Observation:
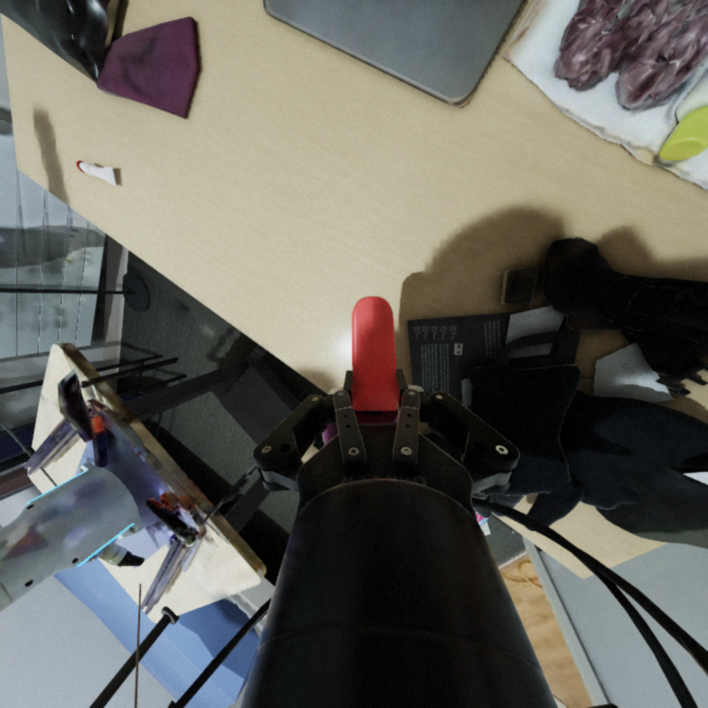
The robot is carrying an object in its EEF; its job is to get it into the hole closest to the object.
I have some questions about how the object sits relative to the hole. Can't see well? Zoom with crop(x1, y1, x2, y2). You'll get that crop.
crop(270, 240, 480, 450)
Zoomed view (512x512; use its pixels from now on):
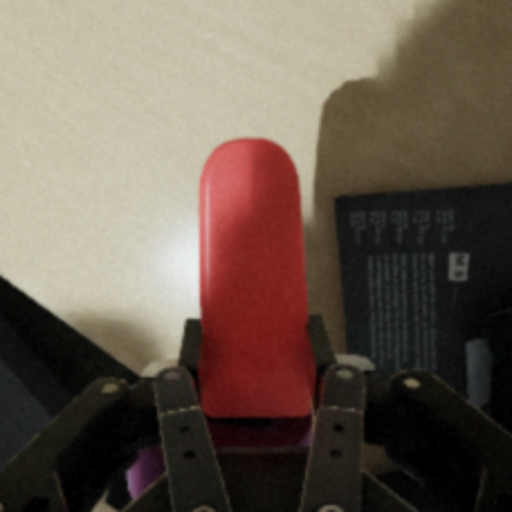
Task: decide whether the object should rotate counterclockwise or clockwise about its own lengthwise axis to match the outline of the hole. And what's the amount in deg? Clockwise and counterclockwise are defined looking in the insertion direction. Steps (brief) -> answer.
Across its leading end, its midline runs from (204, 405) to (309, 405)
Matched to the hole, that would run from (206, 399) to (309, 411)
So it's rolled about 13° counterclockwise
Answer: clockwise, 13 degrees
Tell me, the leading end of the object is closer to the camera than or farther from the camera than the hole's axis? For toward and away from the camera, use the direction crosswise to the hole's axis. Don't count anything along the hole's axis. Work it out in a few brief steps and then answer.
Leading end at (256, 405), hole at (217, 408)
Gap along the axis ≈ 3.2 mm
Pushed straight in, it lands at (256, 412)
Its miss has a component of 4.1 px closer to the camera
Scale that way ≈ 1.22 px/mm
Offset = 4.1 / 1.22 = 3.4 mm
Answer: closer
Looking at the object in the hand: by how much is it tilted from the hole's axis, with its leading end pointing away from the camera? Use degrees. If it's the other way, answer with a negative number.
4
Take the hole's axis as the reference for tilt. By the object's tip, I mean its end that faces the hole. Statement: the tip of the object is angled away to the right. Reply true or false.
true
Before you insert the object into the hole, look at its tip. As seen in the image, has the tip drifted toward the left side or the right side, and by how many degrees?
The right side, 2 degrees
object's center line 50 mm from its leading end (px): (253, 291)
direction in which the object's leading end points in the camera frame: [0.06, 0.94, 0.32]
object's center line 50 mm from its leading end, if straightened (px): (256, 288)
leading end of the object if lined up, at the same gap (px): (217, 401)
